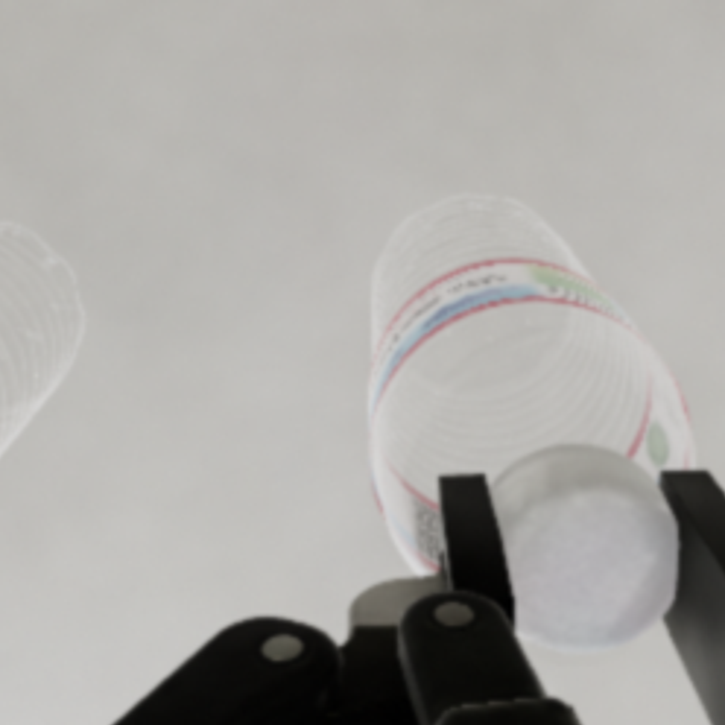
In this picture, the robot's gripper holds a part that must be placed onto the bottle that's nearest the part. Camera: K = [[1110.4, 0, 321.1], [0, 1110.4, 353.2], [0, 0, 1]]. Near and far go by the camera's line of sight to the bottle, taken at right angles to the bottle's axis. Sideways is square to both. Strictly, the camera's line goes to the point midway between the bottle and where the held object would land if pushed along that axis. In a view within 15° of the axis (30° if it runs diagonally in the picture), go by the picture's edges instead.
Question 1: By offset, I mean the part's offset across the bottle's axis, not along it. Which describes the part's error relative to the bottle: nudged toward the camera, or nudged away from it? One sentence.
It's nudged toward the camera.
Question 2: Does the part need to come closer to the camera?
No.
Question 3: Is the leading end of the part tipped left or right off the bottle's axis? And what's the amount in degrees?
Right, 0.4 degrees
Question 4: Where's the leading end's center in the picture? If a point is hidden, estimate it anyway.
(571, 532)
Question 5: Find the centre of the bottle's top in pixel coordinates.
(580, 604)
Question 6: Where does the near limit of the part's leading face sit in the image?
(540, 447)
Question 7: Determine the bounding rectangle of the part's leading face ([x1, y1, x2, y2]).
[474, 441, 668, 617]
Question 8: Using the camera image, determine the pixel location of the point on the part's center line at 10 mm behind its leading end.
(582, 563)
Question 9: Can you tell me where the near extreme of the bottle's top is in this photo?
(557, 541)
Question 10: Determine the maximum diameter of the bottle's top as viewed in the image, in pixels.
150 px
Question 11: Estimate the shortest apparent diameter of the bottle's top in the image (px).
129 px
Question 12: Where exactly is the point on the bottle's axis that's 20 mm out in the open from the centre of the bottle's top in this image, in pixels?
(607, 681)
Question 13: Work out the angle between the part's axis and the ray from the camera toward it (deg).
27.0 degrees
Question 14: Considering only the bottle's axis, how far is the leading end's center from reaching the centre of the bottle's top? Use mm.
1.7 mm
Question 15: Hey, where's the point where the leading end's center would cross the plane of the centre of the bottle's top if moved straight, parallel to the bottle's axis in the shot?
(569, 526)
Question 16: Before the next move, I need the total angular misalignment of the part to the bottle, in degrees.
1.6 degrees
